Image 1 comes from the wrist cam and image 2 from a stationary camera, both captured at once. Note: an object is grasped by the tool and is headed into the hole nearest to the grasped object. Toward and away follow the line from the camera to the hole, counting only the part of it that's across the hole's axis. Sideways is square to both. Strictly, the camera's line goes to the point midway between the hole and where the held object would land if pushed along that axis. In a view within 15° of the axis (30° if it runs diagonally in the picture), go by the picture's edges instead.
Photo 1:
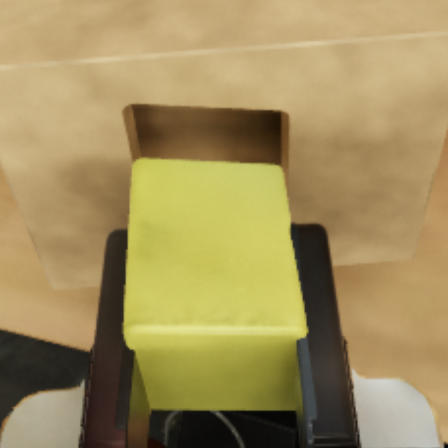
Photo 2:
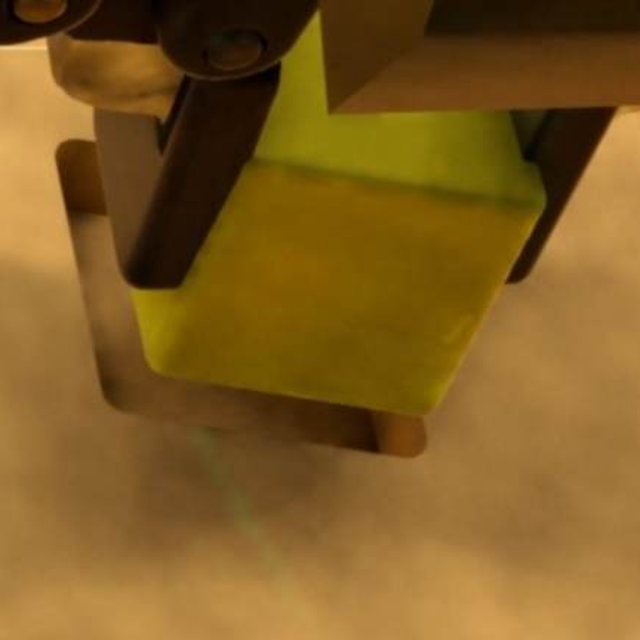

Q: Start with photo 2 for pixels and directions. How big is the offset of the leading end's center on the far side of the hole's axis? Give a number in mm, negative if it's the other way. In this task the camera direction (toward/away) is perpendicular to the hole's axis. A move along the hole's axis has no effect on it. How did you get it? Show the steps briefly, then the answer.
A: Photo 2: leading end at (266, 275), hole at (239, 296)
Photo 1: leading end at (212, 206), hole at (211, 162)
Let g be the gap along the axis, d the offset away from photo 2's camera, and s the offset to the right in photo 2
s ≈ 1.4 mm
In photo 2 it looks 2.9 mm out along the axis: 0.62 g + 0.78 d = 2.9
In photo 1 it looks 8.8 mm out along the axis: 0.77 g - 0.55 d + 0.33 s = 8.8
Solving: g = 8.6 mm, d = -3.1 mm
Answer: -3.1
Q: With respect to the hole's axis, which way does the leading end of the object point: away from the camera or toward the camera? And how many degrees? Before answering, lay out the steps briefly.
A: If it were straight, the object would be seen about 39° from end-on
It's seen about 39° from end-on
Its back end leans 39 - 39 = 0°
Answer: 0°
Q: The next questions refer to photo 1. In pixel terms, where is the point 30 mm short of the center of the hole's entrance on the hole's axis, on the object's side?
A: (220, 295)
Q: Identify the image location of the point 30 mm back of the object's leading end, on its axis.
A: (219, 351)
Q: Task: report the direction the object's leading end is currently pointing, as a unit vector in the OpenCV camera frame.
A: [-0.06, -0.67, 0.74]
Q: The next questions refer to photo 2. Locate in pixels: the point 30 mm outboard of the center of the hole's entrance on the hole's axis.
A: (328, 114)
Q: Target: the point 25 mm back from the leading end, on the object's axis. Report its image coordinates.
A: (338, 118)
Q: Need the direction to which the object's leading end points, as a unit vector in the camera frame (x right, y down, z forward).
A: [-0.26, 0.59, 0.77]
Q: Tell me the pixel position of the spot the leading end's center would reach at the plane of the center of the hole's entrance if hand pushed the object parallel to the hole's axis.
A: (241, 325)
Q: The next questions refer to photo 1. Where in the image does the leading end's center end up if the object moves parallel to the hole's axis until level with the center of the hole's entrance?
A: (210, 172)
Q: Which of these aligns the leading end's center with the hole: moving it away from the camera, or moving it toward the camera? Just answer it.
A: Toward
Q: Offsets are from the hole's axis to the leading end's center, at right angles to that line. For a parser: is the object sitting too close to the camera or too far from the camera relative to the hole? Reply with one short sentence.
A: It is too far from the camera.
